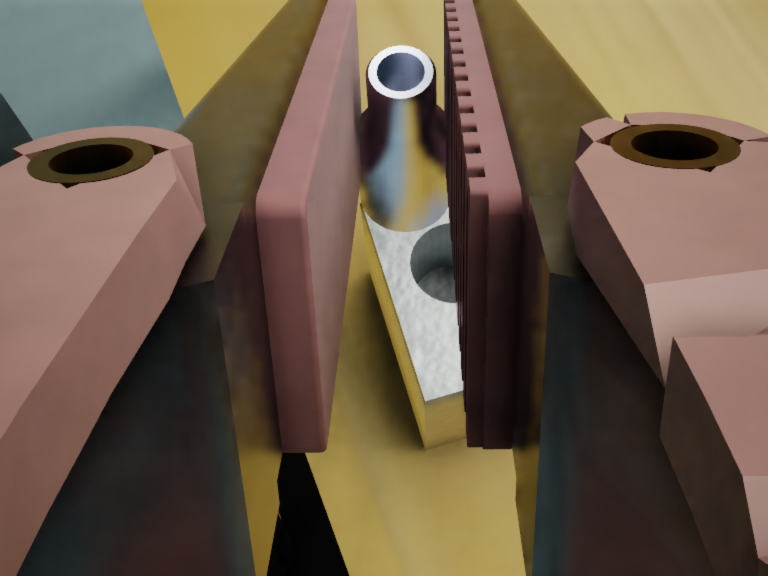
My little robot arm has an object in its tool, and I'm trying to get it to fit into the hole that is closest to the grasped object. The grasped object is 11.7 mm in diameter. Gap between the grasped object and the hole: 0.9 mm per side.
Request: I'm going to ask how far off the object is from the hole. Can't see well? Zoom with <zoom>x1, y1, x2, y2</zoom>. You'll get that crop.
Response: <zoom>240, 20, 660, 440</zoom>
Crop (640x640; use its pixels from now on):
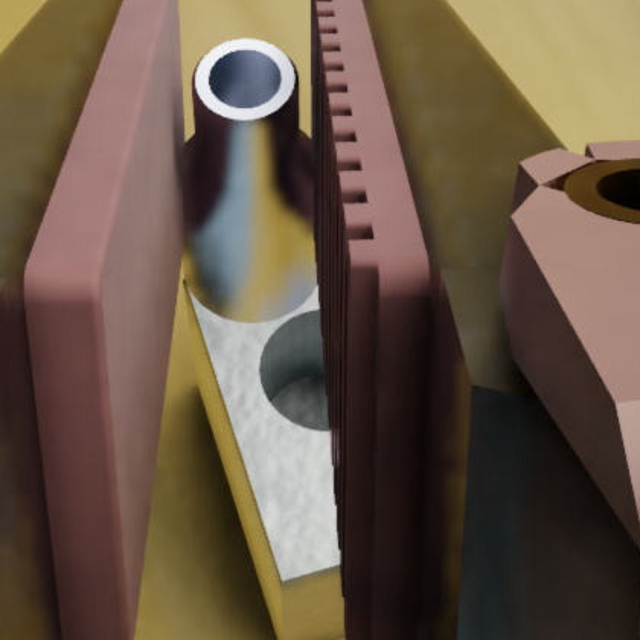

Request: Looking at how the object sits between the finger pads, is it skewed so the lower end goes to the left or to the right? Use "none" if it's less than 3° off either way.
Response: none

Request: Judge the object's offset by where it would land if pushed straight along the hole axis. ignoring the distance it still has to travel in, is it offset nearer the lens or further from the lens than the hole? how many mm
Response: nearer the lens, 2 mm

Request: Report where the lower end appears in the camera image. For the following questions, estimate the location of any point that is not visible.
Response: (252, 264)

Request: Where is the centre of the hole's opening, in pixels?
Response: (327, 369)

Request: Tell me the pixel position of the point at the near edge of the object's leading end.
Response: (251, 326)

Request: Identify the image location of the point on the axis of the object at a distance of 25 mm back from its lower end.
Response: (245, 78)

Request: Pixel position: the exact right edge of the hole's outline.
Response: (396, 368)

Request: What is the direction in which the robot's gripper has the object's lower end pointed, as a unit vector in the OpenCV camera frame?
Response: [0.04, 0.41, 0.91]

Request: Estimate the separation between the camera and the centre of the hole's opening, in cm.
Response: 14.1 cm

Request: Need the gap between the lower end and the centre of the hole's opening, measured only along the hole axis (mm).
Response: 23 mm

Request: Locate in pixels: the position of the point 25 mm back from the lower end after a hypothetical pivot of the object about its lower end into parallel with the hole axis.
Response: (243, 75)
